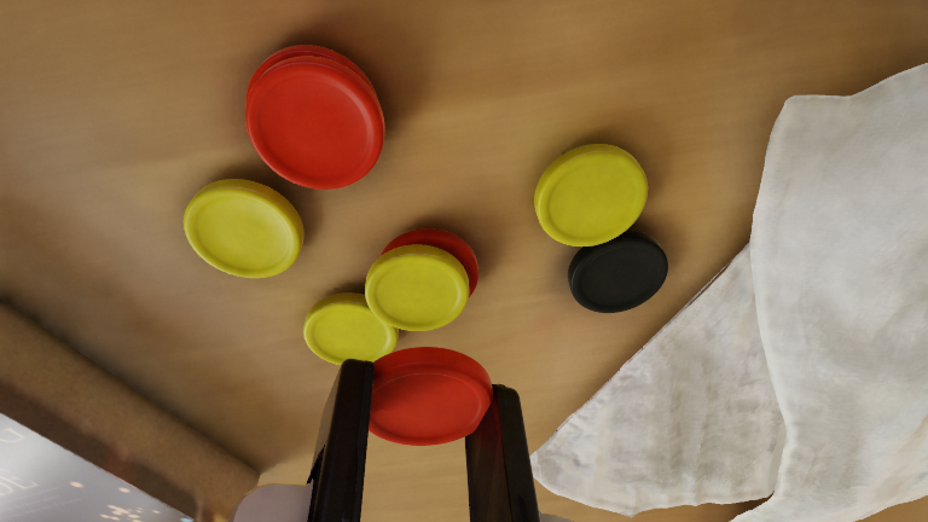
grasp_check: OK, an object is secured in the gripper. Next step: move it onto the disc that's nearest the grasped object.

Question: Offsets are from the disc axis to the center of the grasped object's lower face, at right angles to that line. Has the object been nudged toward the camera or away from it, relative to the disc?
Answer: Toward it
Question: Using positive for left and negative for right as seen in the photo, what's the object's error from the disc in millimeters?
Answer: -2 mm
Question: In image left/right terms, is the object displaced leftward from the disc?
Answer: No
